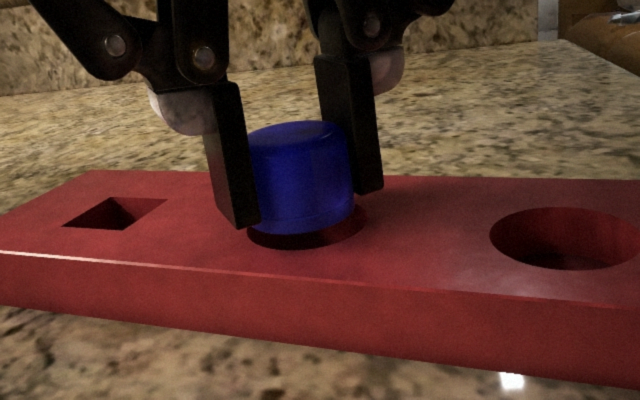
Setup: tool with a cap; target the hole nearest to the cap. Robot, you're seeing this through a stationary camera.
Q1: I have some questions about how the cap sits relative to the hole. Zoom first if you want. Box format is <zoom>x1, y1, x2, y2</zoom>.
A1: <zoom>200, 80, 470, 350</zoom>
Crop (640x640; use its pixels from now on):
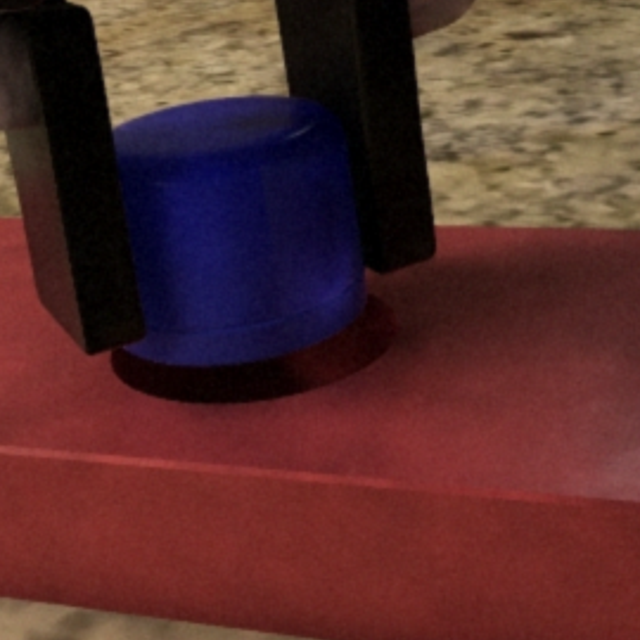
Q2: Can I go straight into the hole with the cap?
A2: No. Move the cap 1.4 mm nearer to the camera. Then slide it straight in.
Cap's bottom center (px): [240, 311]
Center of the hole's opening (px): [253, 337]
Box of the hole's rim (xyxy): [110, 281, 398, 403]
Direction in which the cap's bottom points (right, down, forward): [0.13, 0.92, 0.37]
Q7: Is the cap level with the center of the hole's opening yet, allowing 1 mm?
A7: No
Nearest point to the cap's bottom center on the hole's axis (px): [250, 314]
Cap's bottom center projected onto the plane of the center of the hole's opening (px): [243, 333]
